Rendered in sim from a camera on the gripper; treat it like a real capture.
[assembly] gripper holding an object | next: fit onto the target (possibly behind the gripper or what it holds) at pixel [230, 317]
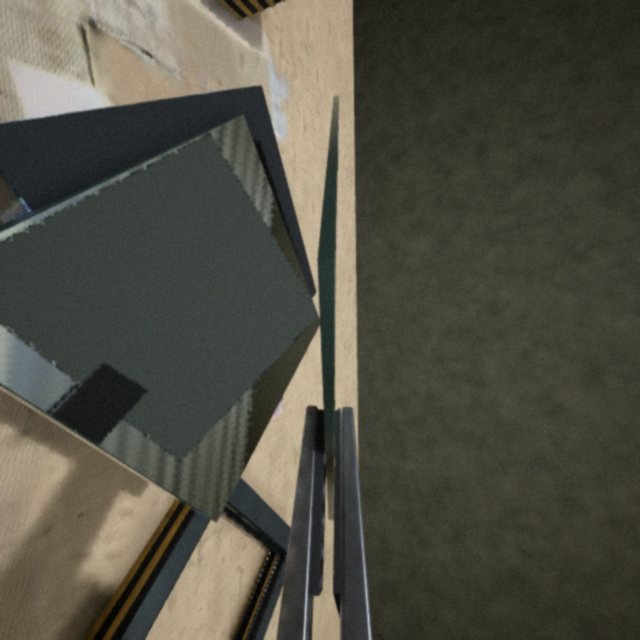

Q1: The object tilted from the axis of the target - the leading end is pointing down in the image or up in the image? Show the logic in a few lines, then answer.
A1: Leading end at [330, 305]
10 mm back along its center line: [349, 305]
If it were straight, that would be at [348, 305]
The difference has a component of 0.7 px up in the image
At about 1.91 px/mm, that's 0.7 / 1.91 = 0.4 mm
Its tail end leans asin(0.4 / 10) = 2° that way, so its leading end points down in the image
Final answer: down
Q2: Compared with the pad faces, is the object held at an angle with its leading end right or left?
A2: left
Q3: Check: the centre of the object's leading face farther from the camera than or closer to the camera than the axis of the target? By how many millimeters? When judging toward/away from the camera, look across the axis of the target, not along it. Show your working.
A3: Leading end at [330, 305], target at [230, 317]
Gap along the axis ≈ 51.4 mm
Pushed straight on, it lands at [254, 302]
Its miss has a component of 23.2 px farther from the camera
Scale that way ≈ 1.17 px/mm
Offset = 23.2 / 1.17 = 19.8 mm
Final answer: farther, 19.8 mm
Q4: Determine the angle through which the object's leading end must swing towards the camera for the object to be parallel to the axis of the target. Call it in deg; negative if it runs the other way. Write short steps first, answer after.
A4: If it were straight, the object would be seen about 65° from end-on
It's seen about 89° from end-on
Its tail end leans 89 - 65 = 24° farther from the camera, so its leading end points closer to the camera
Final answer: -24
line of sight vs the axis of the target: 47 deg
